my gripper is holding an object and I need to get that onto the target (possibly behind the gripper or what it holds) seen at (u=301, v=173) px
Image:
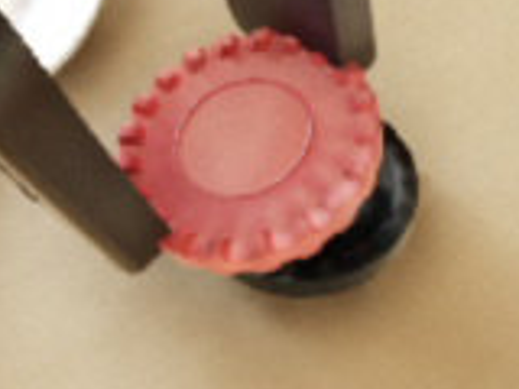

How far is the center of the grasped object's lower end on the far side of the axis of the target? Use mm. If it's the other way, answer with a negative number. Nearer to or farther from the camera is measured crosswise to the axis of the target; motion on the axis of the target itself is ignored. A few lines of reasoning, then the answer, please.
Lower end at (250, 153), target at (301, 173)
Gap along the axis ≈ 7.5 mm
Pushed straight on, it lands at (254, 189)
Its miss has a component of 13.1 px nearer to the camera
Scale that way ≈ 6.04 px/mm
Offset = 13.1 / 6.04 = 2.2 mm
Answer: -2.2

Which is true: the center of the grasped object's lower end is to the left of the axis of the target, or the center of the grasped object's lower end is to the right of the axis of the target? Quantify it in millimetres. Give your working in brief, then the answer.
Lower end at (250, 153), target at (301, 173)
Gap along the axis ≈ 7.5 mm
Pushed straight on, it lands at (254, 189)
Its miss has a component of 47.7 px to the left
Scale that way ≈ 7.55 px/mm
Offset = 47.7 / 7.55 = 6.3 mm
Answer: Left, 6.3 mm

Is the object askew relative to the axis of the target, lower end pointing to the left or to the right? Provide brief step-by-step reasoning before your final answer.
Lower end at (250, 153)
10 mm back along its center line: (227, 104)
If it were straight, that would be at (244, 94)
The difference has a component of 17.8 px to the left
At about 9.26 px/mm, that's 17.8 / 9.26 = 1.9 mm
Its upper end leans asin(1.9 / 10) = 11° that way, so its lower end points to the right
Answer: Right

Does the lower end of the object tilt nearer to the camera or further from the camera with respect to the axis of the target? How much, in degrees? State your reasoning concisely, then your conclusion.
Lower end at (250, 153)
10 mm back along its center line: (227, 104)
If it were straight, that would be at (244, 94)
The difference has a component of 7.4 px nearer to the camera
At about 6.54 px/mm, that's 7.4 / 6.54 = 1.1 mm
Its upper end leans asin(1.1 / 10) = 6° that way, so its lower end points further from the camera
Answer: Further, 6 degrees

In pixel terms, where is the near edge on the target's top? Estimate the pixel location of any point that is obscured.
(310, 280)

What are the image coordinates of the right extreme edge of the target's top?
(419, 168)

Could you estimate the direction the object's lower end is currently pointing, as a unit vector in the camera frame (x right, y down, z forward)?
[0.18, 0.41, 0.90]

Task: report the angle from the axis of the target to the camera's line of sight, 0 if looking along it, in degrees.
37 degrees
